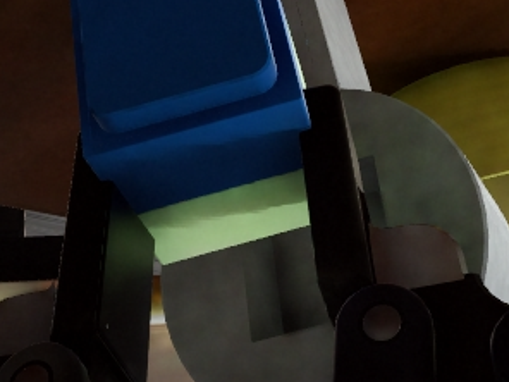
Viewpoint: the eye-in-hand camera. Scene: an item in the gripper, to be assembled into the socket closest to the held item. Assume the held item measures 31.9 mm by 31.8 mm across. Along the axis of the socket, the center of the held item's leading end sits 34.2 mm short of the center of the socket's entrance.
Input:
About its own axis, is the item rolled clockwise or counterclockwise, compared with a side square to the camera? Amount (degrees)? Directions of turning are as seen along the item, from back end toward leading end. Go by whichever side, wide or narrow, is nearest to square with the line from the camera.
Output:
clockwise, 12.1°

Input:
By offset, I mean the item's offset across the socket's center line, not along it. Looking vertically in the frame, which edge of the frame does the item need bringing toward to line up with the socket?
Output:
The bottom edge

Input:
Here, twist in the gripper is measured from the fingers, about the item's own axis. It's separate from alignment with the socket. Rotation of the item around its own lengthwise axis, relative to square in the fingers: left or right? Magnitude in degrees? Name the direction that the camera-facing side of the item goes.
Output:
right, 5.9°

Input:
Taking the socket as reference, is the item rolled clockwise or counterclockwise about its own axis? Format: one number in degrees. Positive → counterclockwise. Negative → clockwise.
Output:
5.4

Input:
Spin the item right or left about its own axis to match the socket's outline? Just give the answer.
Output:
left

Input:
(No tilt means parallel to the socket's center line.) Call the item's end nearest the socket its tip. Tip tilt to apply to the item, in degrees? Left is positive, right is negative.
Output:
-12.4°

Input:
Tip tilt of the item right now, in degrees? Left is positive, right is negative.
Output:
+12.4°

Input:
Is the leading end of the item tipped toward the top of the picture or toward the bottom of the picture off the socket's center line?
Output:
down
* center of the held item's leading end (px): [235, 163]
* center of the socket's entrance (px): [313, 246]
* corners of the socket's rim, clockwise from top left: [235, 196], [373, 154], [402, 303], [251, 343]
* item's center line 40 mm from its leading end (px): [174, 34]
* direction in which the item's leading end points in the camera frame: [0.16, 0.57, 0.81]
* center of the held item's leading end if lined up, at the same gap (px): [243, 191]
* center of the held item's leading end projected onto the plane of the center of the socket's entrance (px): [305, 221]
